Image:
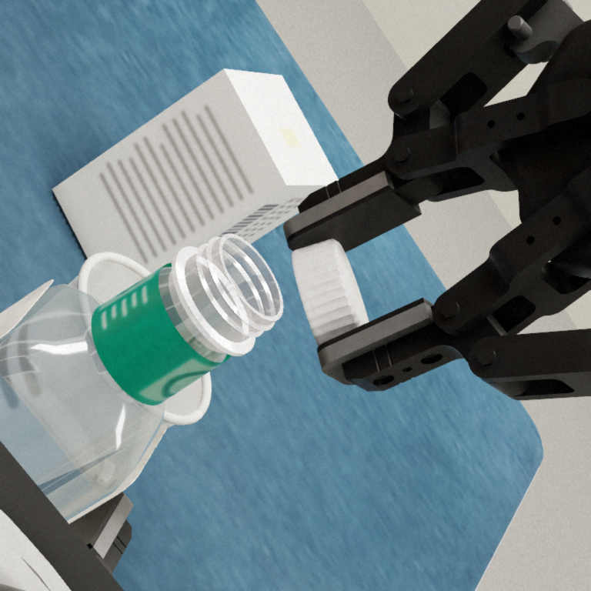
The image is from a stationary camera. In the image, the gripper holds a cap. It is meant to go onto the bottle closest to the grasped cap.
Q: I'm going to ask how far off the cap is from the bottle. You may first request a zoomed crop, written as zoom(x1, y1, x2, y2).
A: zoom(110, 160, 460, 510)
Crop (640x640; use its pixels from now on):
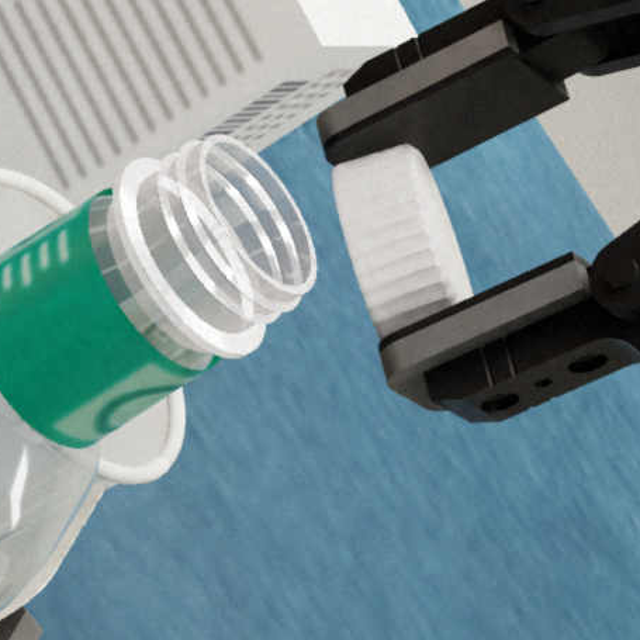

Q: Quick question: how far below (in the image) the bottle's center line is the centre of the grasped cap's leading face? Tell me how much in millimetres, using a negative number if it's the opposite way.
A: +17.8

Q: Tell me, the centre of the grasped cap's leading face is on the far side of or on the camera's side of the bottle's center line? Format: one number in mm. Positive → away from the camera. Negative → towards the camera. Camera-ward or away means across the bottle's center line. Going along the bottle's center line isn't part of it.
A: +3.6

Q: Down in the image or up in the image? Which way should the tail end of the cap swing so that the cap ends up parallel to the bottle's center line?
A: up

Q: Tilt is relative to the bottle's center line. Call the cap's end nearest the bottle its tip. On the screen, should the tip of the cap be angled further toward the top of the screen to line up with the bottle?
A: No

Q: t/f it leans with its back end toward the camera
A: false

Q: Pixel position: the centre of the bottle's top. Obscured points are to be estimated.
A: (259, 213)

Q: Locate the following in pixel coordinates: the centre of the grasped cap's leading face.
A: (368, 272)

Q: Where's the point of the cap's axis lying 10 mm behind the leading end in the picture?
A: (426, 253)

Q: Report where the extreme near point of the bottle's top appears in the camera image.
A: (225, 233)

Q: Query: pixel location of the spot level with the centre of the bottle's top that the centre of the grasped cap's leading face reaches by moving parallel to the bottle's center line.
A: (324, 300)
